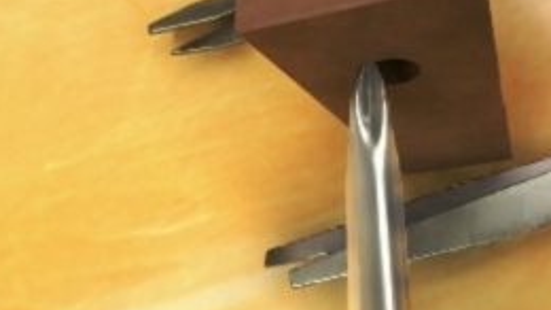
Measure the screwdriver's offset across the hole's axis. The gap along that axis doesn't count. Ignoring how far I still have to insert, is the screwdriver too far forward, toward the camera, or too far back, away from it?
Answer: It's too far forward.

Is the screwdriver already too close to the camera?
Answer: Yes

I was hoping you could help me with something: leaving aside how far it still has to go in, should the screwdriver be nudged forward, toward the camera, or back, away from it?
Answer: back

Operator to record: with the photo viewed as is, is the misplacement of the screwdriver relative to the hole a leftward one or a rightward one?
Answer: Leftward

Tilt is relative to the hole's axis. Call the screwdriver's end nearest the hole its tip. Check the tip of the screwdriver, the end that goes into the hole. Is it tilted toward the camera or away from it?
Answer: Away from it
